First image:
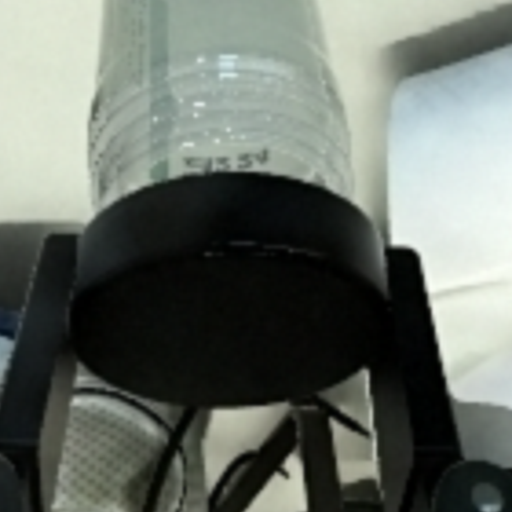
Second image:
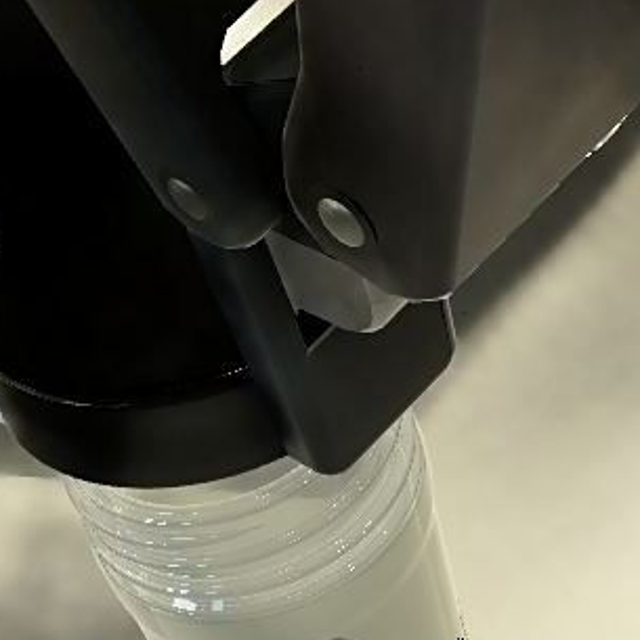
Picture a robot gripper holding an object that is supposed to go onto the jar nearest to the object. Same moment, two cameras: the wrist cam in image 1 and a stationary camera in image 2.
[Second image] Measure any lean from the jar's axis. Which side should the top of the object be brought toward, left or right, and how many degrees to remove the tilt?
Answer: Left, 5°
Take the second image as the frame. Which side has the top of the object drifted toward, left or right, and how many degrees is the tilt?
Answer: Right, 5°
